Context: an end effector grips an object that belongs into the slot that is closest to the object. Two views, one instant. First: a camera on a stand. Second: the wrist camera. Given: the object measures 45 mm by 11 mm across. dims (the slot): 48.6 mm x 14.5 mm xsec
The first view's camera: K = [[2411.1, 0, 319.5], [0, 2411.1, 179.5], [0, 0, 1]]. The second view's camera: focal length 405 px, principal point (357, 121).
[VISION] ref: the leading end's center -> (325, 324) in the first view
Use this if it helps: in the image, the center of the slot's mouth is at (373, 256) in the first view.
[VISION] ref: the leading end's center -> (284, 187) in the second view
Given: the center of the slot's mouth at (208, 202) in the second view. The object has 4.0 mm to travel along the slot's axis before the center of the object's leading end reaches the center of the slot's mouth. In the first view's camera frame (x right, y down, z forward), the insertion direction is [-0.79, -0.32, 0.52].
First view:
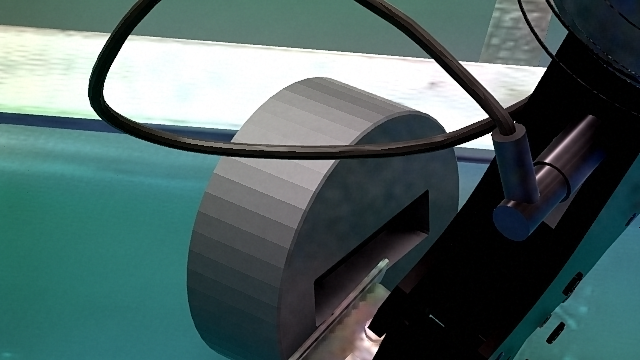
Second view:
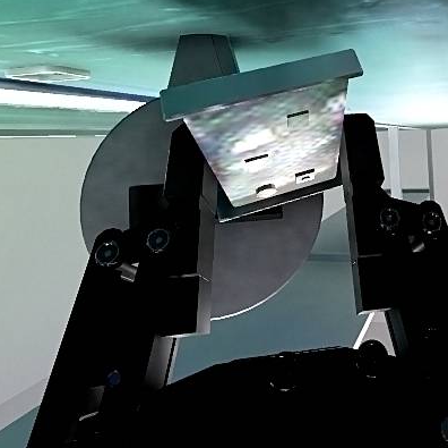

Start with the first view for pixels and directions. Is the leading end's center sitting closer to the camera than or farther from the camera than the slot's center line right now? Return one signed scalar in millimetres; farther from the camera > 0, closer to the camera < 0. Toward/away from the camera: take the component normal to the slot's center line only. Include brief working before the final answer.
Leading end at (325, 324), slot at (373, 256)
Gap along the axis ≈ 4.0 mm
Pushed straight in, it lands at (313, 318)
Its miss has a component of 31.1 px closer to the camera
Scale that way ≈ 2.0 px/mm
Offset = 31.1 / 2.0 = 15.6 mm
=> -15.6
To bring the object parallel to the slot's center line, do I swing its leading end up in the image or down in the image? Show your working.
Leading end at (325, 324)
10 mm back along its center line: (357, 349)
If it were straight, that would be at (358, 338)
The difference has a component of 11.1 px down in the image
At about 4.08 px/mm, that's 11.1 / 4.08 = 2.7 mm
Its rear end leans asin(2.7 / 10) = 16° that way, so its leading end points up in the image
=> down
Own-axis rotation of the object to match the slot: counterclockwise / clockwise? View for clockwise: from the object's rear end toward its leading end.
clockwise
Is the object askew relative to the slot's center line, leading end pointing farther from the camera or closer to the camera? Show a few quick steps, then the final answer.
If it were straight, the object would be seen about 60° from end-on
It's seen about 82° from end-on
Its rear end leans 82 - 60 = 22° farther from the camera, so its leading end points closer to the camera
=> closer
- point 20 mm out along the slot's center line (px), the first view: (437, 283)
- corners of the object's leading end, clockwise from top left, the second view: (213, 191), (342, 155), (352, 183), (219, 223)
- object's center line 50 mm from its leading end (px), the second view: (271, 113)
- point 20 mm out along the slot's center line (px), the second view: (197, 213)
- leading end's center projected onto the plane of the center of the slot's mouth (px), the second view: (284, 186)
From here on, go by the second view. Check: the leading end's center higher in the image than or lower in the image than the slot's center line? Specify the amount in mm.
higher, 5.0 mm
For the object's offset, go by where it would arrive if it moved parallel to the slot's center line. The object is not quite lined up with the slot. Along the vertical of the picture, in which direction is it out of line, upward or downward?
Upward
